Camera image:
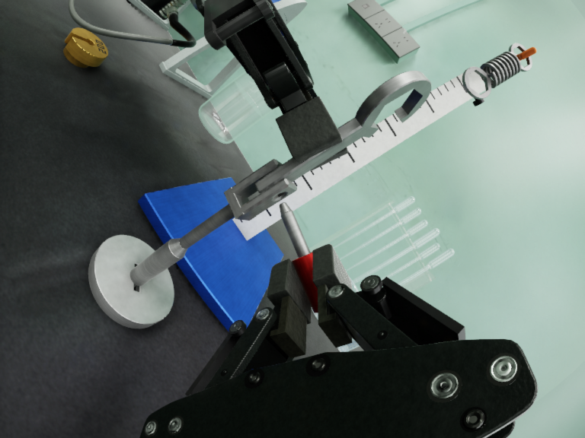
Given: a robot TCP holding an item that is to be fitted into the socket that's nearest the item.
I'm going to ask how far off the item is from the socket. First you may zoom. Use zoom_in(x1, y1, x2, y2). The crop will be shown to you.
zoom_in(250, 170, 350, 270)
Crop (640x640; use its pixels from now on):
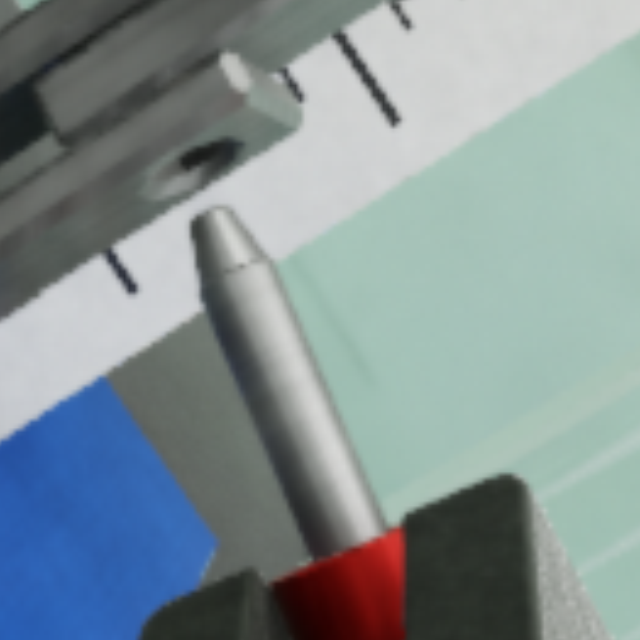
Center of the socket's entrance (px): [191, 167]
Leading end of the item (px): [208, 212]
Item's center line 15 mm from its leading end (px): [306, 441]
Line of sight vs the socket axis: 72°
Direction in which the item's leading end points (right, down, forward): [-0.39, -0.91, 0.12]
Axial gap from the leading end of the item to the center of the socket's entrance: 4 mm
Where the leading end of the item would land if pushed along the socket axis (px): [180, 159]
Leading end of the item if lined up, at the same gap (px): [218, 219]
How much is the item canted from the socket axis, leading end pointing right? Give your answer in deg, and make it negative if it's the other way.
4
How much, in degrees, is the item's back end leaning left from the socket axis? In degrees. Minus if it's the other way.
4
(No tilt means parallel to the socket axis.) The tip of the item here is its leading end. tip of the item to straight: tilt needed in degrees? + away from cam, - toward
+5°
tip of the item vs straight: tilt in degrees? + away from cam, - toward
-5°
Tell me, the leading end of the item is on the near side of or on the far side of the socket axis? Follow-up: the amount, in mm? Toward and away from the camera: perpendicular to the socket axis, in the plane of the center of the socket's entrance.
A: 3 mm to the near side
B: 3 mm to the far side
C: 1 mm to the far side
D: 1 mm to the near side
A
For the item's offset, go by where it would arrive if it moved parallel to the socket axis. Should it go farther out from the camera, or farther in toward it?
Farther out from the camera, 3 mm.
